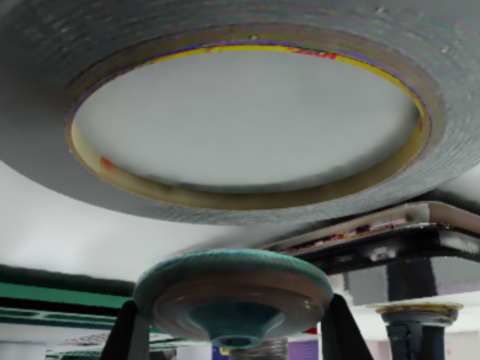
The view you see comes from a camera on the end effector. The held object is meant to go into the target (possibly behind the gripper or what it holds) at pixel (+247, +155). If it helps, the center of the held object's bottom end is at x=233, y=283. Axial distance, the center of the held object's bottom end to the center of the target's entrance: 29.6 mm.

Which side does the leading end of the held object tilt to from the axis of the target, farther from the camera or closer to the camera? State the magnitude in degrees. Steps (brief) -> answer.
If it were straight, the held object would be seen about 79° from end-on
It's seen about 68° from end-on
Its rear end leans 79 - 68 = 11° closer to the camera, so its leading end points farther from the camera
Final answer: farther, 11°
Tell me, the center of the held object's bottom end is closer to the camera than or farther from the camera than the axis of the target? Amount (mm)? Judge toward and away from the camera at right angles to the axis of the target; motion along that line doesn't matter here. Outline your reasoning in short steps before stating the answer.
Leading end at x=233, y=283, target at x=247, y=155
Gap along the axis ≈ 29.6 mm
Pushed straight in, it lands at x=233, y=163
Its miss has a component of 7.4 px farther from the camera
Scale that way ≈ 1.77 px/mm
Offset = 7.4 / 1.77 = 4.2 mm
Final answer: farther, 4.2 mm
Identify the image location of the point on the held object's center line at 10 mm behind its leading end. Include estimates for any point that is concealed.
x=233, y=326
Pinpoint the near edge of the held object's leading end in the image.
x=231, y=242
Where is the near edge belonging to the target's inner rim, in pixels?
x=250, y=49
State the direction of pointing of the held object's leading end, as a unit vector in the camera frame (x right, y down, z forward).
[-0.01, -0.87, 0.49]
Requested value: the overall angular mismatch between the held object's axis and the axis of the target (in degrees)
11°
